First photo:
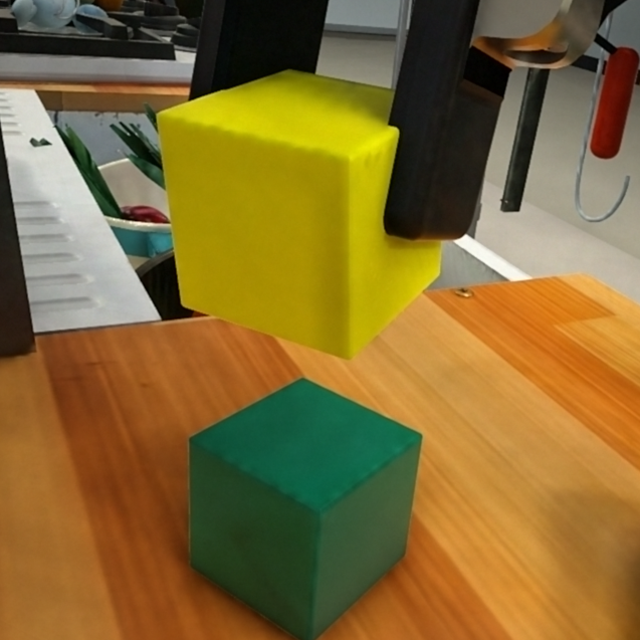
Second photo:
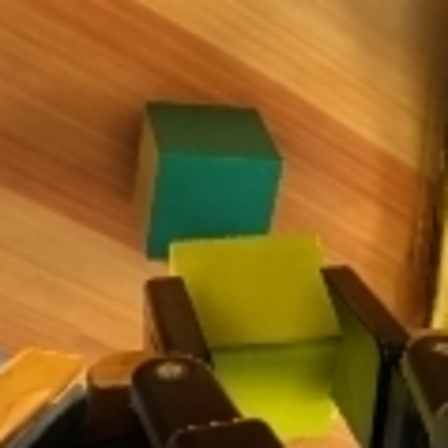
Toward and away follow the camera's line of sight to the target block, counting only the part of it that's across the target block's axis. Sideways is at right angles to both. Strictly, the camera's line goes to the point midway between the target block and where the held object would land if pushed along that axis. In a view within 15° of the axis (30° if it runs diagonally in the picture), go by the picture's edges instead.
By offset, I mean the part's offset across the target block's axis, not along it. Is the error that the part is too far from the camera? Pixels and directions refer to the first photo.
No
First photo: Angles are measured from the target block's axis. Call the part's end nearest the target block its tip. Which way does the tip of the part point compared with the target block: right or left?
Right
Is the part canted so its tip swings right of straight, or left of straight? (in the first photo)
Right
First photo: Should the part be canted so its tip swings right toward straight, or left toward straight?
Left
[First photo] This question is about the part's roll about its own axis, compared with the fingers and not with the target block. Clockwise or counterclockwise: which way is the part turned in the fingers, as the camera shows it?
counterclockwise
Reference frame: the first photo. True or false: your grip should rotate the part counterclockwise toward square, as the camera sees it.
False
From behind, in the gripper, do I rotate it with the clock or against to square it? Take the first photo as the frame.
with
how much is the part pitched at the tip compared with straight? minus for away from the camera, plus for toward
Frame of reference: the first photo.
-5°
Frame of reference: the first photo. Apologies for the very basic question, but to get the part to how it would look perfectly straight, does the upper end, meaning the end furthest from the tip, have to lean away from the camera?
Yes
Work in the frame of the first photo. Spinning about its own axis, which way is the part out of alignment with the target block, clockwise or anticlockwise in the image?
It's out anticlockwise.
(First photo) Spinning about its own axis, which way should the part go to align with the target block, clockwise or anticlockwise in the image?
It should go clockwise.
